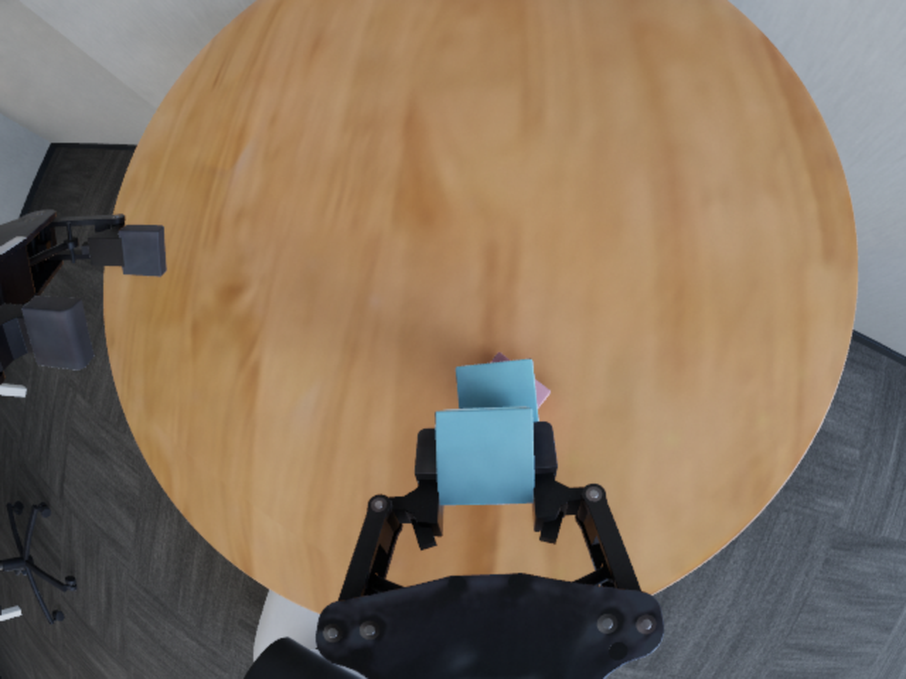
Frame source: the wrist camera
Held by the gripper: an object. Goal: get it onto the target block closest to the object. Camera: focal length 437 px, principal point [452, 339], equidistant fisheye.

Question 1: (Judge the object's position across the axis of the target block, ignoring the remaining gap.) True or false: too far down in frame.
True

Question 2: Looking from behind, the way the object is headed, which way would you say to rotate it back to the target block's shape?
Counterclockwise.
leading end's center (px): [487, 447]
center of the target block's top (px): [497, 401]
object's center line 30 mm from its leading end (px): [484, 458]
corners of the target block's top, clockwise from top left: [454, 366], [532, 357], [540, 436], [461, 444]
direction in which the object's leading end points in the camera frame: [0.10, 0.14, 0.99]
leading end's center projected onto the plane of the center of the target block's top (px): [488, 446]
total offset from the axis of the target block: 17.7 mm
